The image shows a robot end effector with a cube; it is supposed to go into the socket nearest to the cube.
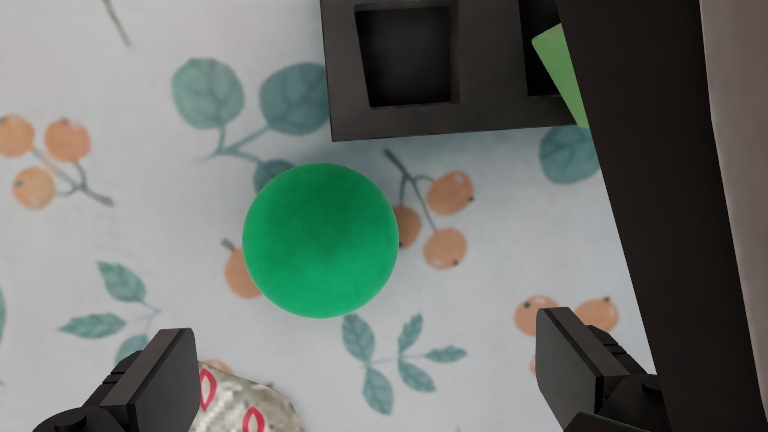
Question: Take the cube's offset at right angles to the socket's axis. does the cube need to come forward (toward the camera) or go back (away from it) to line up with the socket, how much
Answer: forward, 6 mm
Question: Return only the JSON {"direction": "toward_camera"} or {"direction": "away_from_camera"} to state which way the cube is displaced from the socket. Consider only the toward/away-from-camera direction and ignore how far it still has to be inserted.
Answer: {"direction": "away_from_camera"}
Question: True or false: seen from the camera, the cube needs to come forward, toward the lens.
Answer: True
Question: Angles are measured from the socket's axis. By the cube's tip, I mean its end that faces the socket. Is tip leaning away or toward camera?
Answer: toward
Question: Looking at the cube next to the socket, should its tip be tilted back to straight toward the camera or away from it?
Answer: Its tip should be tilted back away from the camera.
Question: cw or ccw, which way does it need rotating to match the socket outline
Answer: cw
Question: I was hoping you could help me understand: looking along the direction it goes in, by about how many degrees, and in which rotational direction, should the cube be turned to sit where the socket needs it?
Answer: 24.1° clockwise
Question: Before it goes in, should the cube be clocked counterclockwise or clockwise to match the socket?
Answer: clockwise
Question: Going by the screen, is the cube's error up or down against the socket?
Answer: The error is down on the screen.
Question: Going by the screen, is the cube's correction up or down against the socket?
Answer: The correction is up on the screen.
